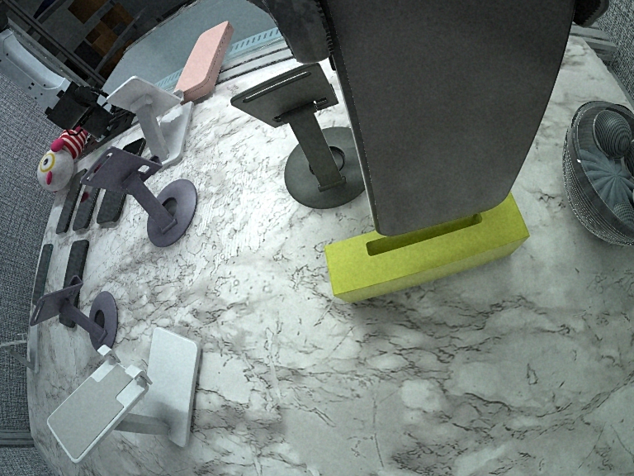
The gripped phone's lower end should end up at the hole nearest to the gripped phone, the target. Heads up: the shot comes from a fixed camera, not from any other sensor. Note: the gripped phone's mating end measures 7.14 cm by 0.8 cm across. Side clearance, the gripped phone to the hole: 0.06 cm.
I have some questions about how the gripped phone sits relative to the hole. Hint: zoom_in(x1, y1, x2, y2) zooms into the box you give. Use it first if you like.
zoom_in(274, 0, 634, 360)
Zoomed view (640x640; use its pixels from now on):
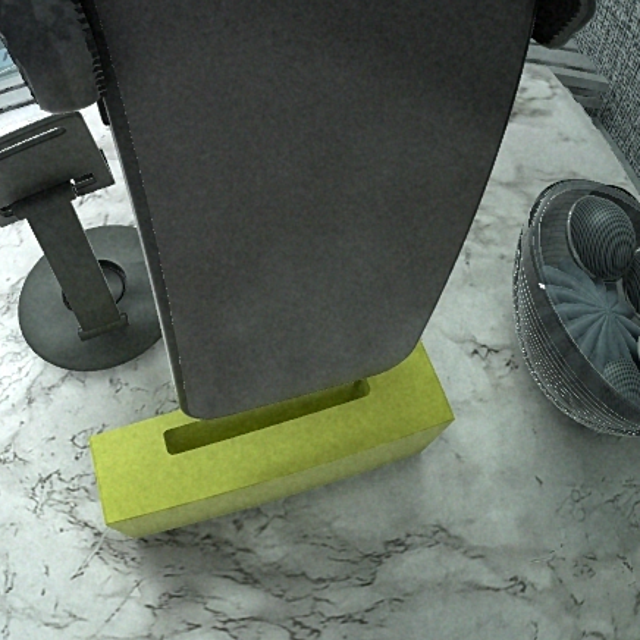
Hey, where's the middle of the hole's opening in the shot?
(269, 412)
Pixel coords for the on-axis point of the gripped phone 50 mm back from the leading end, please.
(321, 271)
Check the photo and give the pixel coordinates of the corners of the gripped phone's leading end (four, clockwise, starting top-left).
(198, 400), (378, 352), (389, 373), (205, 423)
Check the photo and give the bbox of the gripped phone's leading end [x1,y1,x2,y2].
[198, 352, 389, 423]
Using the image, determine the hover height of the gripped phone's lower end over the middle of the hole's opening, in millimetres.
22 mm
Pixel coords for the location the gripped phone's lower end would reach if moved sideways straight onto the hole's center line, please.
(270, 387)
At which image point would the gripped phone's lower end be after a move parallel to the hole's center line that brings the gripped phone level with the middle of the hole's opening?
(293, 411)
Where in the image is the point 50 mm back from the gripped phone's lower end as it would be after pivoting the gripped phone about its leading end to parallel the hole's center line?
(310, 291)
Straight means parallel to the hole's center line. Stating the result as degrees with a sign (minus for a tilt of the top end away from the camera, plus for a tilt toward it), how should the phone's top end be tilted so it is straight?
+6°
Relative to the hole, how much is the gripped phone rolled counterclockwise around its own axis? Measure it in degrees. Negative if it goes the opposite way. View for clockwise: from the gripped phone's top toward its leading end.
0
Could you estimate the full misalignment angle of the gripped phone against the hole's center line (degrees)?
7 degrees
